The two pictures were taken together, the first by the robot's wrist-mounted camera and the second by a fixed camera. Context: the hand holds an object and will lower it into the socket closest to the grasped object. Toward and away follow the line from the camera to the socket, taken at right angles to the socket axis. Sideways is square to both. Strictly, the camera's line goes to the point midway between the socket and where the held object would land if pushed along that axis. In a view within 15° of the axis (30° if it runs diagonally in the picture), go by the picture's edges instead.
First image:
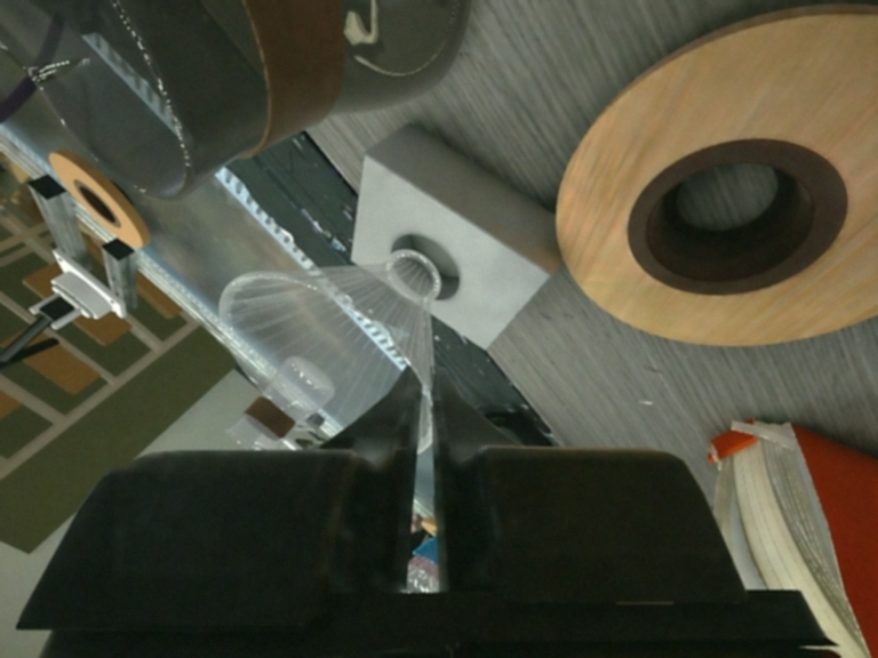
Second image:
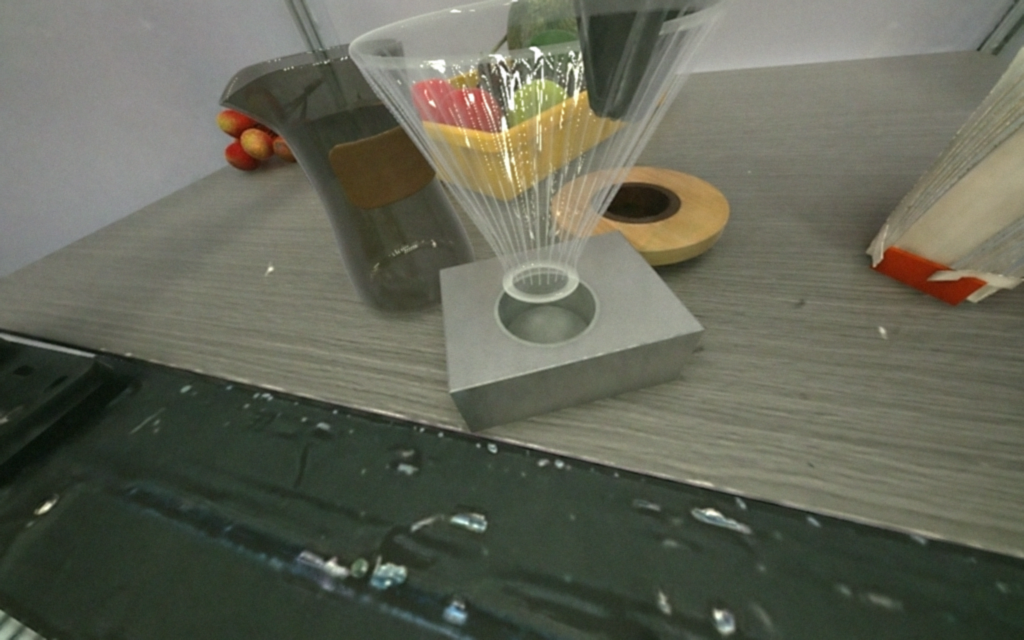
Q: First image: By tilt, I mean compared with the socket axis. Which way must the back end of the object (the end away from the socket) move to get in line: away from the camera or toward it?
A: Away from the camera

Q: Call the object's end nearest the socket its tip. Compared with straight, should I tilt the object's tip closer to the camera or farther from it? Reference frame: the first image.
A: Closer to the camera.

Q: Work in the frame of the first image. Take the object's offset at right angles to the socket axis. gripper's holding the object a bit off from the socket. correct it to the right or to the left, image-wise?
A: to the right

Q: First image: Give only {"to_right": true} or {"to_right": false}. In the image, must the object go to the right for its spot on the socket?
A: {"to_right": true}

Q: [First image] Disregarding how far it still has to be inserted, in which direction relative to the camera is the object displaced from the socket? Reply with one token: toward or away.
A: toward

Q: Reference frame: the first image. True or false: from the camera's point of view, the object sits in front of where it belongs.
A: True

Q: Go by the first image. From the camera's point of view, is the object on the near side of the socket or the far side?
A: The near side.
